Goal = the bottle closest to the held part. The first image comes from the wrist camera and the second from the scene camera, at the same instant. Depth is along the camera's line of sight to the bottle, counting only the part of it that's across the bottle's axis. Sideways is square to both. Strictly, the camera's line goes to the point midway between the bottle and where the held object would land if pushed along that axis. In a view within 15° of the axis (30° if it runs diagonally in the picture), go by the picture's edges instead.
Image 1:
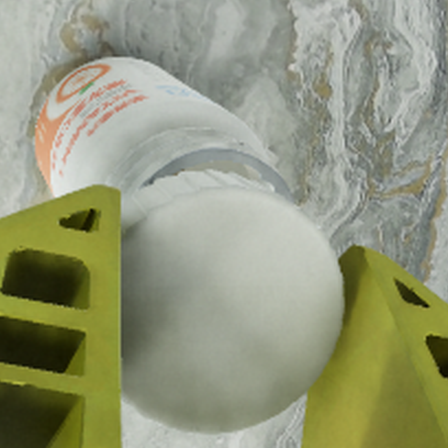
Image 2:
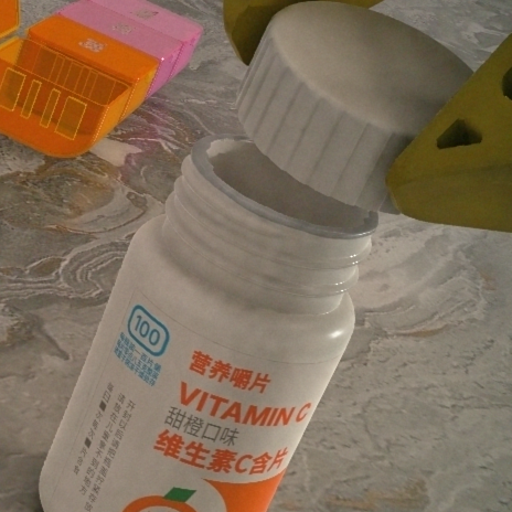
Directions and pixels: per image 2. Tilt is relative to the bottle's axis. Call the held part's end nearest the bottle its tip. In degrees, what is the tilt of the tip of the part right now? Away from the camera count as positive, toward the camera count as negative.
+11.0°

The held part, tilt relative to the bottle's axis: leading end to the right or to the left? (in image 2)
left
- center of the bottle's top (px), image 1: [210, 242]
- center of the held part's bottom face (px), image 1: [201, 289]
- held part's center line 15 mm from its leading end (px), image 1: [224, 317]
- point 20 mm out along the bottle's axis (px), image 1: [252, 289]
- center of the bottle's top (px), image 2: [287, 181]
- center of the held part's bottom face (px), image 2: [347, 138]
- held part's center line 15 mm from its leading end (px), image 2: [382, 67]
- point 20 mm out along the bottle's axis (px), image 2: [331, 79]
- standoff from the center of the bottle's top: 11 mm
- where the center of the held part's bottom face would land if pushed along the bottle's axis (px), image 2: [322, 193]
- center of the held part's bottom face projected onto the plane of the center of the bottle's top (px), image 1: [181, 264]

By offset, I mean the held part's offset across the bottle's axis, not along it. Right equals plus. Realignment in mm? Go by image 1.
7 mm
